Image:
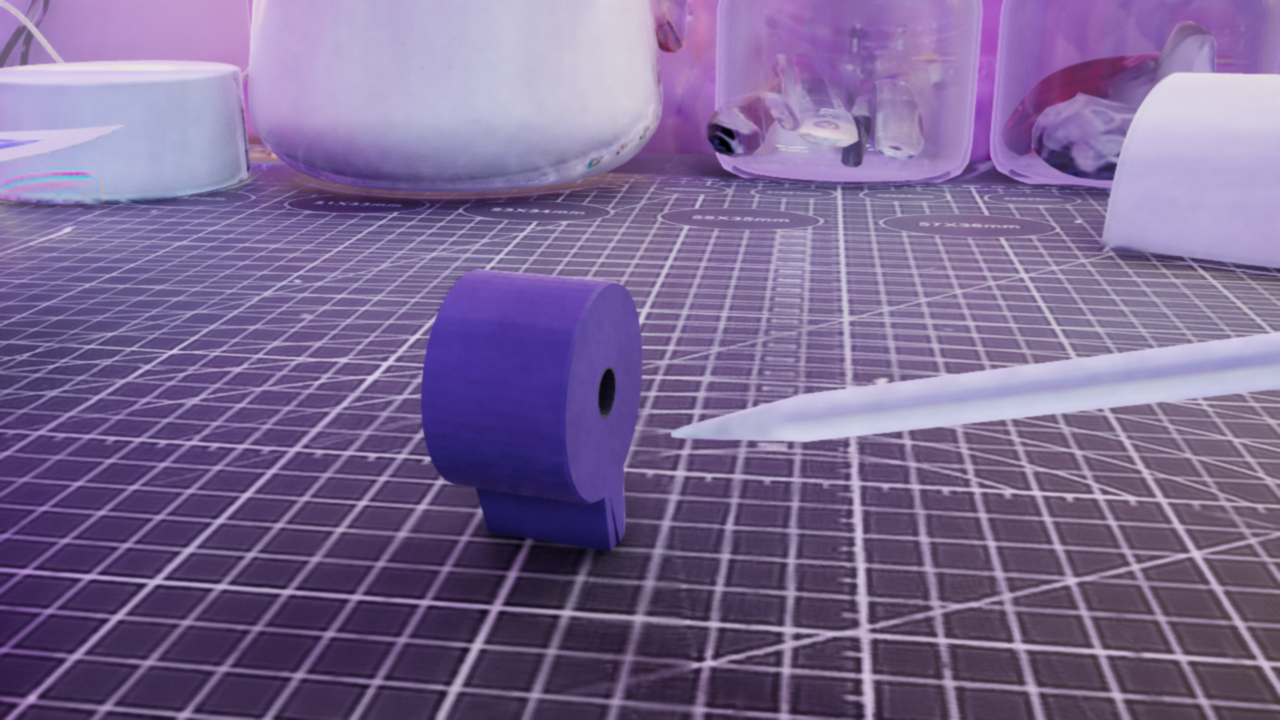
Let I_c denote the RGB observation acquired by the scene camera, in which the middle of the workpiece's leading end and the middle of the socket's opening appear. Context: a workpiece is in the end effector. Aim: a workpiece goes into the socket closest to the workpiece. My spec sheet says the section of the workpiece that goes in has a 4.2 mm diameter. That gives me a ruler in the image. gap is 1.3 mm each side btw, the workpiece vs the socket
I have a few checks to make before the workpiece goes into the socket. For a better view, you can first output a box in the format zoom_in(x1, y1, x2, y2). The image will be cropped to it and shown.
zoom_in(550, 300, 880, 630)
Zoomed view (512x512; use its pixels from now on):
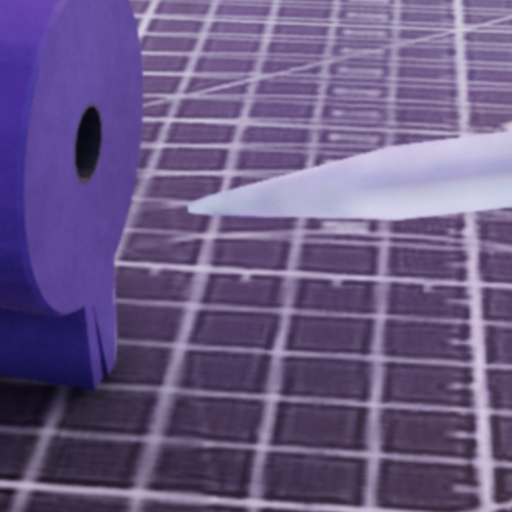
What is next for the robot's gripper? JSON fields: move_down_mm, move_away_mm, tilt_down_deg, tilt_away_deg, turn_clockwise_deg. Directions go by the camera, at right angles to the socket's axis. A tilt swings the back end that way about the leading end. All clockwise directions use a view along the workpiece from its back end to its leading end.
{"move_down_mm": -4.7, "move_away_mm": 0.6, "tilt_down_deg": 13, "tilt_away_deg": 6, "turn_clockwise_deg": 0}
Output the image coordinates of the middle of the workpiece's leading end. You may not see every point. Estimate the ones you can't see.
(189, 207)
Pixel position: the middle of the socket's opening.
(88, 143)
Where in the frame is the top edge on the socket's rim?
(92, 106)
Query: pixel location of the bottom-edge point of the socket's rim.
(83, 180)
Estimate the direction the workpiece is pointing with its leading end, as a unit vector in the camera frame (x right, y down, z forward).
[-0.91, 0.13, 0.39]
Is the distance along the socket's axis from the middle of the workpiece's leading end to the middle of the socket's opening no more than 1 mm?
no
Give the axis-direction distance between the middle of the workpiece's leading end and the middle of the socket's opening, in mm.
10.4 mm
